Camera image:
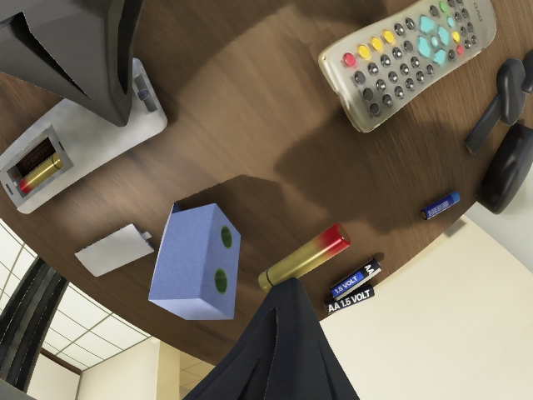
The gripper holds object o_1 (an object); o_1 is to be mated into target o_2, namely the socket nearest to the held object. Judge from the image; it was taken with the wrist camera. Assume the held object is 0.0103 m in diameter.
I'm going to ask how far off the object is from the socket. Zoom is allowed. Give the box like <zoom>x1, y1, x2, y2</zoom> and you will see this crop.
<zoom>160, 200, 350, 390</zoom>
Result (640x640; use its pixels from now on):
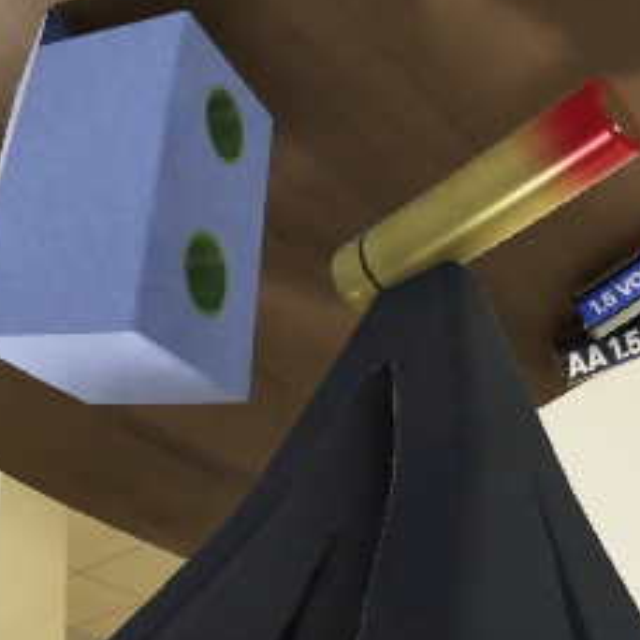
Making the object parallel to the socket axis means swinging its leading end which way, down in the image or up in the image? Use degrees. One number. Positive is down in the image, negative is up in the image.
-19.3
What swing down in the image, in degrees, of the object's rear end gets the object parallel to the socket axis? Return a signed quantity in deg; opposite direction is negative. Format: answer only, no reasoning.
19.3
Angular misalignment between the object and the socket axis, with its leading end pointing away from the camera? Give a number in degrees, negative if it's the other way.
20.8
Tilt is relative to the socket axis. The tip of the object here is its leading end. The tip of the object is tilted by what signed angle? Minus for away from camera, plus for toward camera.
-20.8°
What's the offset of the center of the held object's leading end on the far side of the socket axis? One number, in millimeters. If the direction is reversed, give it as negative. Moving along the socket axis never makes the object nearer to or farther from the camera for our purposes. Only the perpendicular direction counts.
1.1
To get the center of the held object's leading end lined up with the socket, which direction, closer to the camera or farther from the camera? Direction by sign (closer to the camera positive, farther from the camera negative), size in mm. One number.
1.1
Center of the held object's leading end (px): (354, 283)
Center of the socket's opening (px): (206, 273)
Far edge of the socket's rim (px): (225, 272)
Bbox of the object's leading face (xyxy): [326, 250, 381, 317]
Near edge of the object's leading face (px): (331, 291)
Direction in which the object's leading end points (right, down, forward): [-0.68, 0.59, 0.45]
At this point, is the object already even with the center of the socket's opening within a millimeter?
No
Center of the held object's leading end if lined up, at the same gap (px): (348, 257)
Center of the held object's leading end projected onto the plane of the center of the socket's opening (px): (212, 298)
